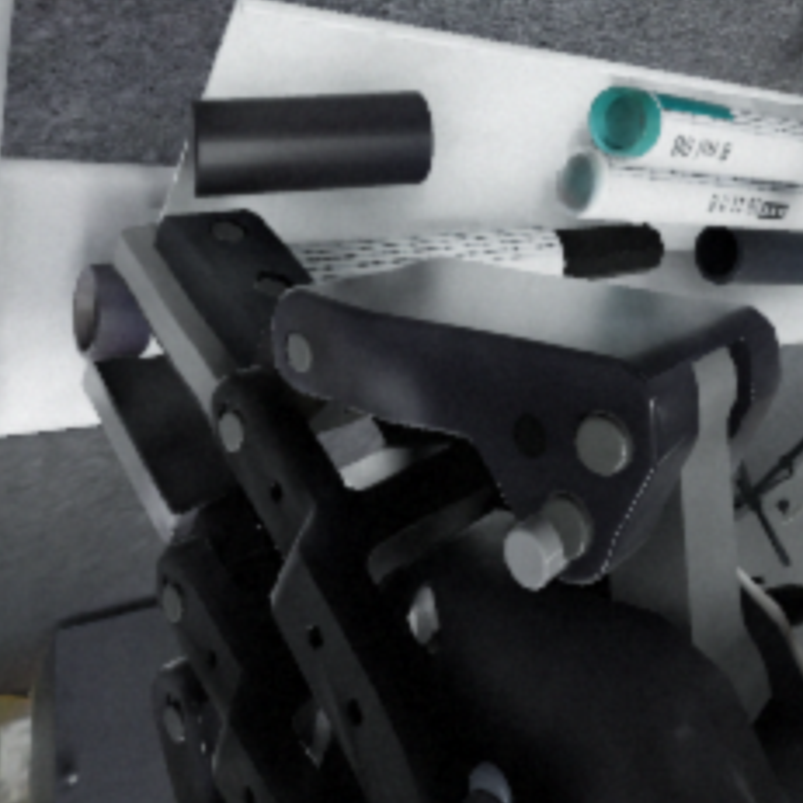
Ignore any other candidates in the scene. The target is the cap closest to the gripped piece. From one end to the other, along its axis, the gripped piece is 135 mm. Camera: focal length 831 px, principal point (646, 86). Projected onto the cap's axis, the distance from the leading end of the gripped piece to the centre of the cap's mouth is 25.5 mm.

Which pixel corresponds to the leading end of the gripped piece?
(646, 247)
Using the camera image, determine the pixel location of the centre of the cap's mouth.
(719, 251)
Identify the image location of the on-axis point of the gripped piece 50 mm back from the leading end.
(502, 263)
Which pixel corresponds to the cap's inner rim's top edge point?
(720, 225)
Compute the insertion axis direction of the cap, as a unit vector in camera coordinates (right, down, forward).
[0.72, 0.18, 0.67]
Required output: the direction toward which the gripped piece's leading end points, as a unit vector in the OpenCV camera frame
[0.68, 0.07, 0.73]
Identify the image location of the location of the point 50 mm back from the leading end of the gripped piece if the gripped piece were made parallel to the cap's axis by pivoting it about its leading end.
(497, 237)
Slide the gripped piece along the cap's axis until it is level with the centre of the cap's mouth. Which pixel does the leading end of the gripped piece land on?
(706, 251)
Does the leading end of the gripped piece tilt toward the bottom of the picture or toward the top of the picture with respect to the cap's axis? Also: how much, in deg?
Up, 7°
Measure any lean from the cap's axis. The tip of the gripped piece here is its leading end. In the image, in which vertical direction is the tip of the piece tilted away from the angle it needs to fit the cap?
Up
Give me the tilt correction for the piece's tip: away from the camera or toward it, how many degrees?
Toward the camera, 3°
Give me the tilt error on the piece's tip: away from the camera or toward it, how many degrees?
Away from the camera, 3°
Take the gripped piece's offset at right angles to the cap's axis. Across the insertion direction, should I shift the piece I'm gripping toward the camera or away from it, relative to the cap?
I should shift it toward the camera.
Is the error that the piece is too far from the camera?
Yes
